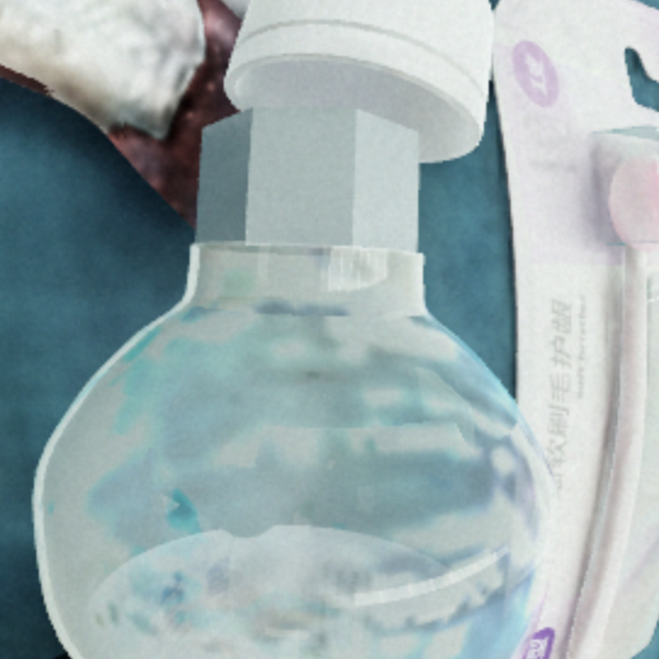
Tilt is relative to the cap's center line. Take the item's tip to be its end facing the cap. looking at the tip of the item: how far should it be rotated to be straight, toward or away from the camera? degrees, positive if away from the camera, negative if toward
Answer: +2°
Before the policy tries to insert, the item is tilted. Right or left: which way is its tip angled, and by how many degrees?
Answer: Left, 10 degrees
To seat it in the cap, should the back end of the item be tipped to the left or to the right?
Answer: left
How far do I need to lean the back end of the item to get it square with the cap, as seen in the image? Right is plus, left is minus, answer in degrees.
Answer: -10°
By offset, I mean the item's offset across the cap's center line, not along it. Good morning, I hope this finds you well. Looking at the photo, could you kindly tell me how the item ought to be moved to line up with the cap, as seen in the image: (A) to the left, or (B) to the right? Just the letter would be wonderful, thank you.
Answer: B
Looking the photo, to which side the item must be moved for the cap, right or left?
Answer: Right
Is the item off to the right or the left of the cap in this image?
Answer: The left
